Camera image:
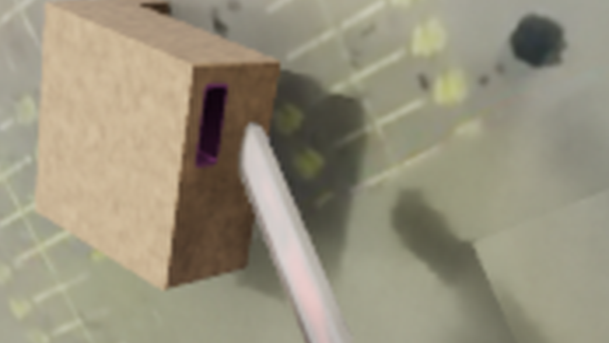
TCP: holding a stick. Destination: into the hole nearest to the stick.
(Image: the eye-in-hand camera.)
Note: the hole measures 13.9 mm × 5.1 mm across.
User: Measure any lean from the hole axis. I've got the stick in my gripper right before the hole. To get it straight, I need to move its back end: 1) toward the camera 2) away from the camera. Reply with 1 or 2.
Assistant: 2
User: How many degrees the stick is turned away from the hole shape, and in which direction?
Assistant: 8.7° counterclockwise
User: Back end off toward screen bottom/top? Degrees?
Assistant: Toward screen bottom, 27.5°
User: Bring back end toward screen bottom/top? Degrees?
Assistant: Toward screen top, 27.5°
